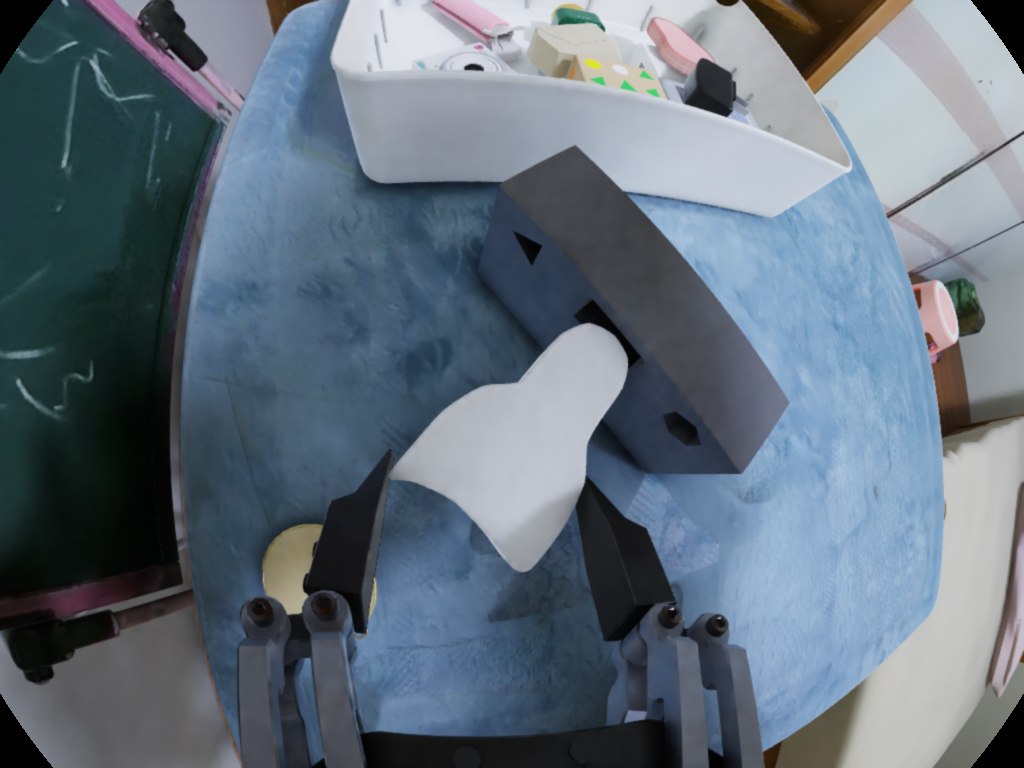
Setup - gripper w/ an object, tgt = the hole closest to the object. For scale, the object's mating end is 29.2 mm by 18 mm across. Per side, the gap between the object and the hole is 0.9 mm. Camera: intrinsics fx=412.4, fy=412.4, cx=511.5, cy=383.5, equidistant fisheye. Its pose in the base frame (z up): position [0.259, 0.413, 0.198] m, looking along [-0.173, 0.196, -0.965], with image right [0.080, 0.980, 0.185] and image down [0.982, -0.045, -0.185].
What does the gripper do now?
Tilt the object's rear end 8° toward the top of the picture, pivoting on its leading end. Then guide it straight in.
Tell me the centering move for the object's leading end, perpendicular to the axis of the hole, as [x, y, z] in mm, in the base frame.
[-0.2, -0.1, -0.3]
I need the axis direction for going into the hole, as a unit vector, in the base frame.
[-0.59, 0.80, 0.00]
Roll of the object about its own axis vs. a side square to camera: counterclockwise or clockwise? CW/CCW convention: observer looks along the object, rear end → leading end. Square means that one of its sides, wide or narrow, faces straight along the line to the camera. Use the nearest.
clockwise
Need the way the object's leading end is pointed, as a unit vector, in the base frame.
[-0.70, 0.71, -0.04]
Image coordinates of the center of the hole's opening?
(608, 337)
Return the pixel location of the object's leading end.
(604, 341)
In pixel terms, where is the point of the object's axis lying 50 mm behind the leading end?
(521, 442)
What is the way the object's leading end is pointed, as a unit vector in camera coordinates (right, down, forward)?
[0.63, -0.72, 0.30]
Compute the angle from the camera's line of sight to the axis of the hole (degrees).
61°
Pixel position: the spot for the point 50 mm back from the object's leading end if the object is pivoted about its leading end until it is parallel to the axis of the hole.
(505, 428)
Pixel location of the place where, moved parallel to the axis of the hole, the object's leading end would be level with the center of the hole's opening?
(608, 337)
